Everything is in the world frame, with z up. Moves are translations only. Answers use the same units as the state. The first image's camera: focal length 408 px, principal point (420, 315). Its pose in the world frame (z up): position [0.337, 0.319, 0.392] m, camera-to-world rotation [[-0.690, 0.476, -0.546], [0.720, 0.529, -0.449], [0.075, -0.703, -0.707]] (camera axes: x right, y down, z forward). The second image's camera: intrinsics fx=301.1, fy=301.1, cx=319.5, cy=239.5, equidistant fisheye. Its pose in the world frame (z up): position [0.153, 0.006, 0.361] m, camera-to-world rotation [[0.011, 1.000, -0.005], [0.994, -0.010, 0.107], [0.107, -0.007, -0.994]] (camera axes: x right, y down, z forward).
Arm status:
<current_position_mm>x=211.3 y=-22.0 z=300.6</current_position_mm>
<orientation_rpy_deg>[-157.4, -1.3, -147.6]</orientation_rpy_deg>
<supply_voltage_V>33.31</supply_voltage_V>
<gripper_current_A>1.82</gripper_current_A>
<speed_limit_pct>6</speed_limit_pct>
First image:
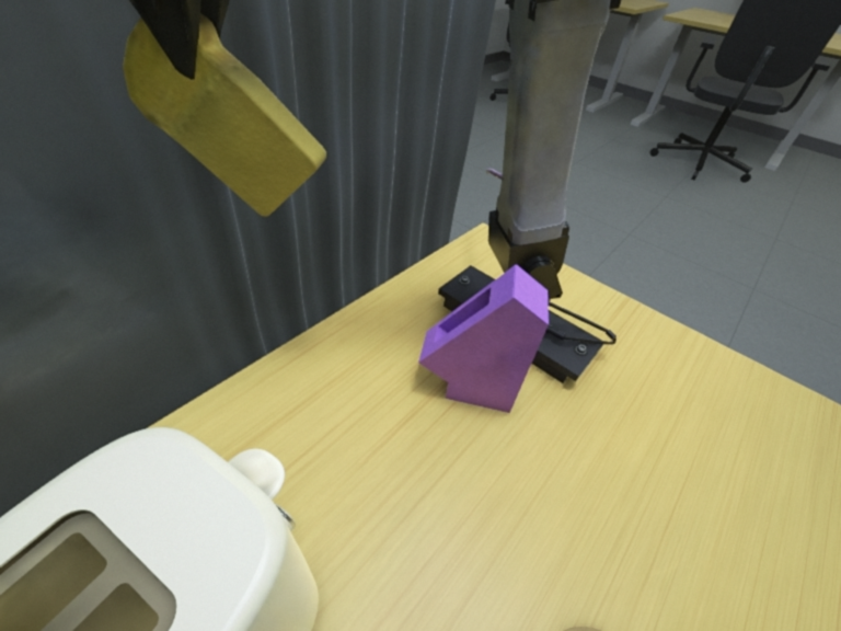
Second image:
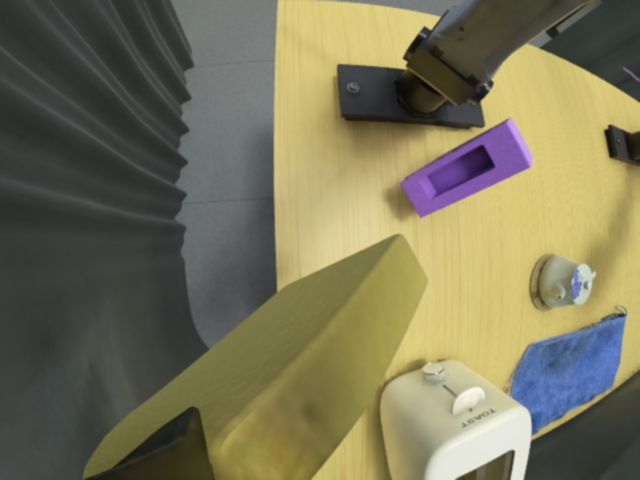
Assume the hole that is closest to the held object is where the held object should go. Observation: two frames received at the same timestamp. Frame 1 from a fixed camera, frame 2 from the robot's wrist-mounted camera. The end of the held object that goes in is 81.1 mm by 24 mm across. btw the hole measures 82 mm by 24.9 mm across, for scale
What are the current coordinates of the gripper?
x=211.3 y=-22.0 z=300.6
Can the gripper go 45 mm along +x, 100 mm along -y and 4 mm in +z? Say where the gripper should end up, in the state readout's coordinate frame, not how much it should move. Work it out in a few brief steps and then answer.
Now at x=211.3 y=-22.0 z=300.6
Move by x=45.0 y=-100.0 z=4.0
x: 211.3 + 45.0 = 256.3
y: -22.0 - 100.0 = -122.0
z: 300.6 + 4.0 = 304.6
Answer: x=256.3 y=-122.0 z=304.6
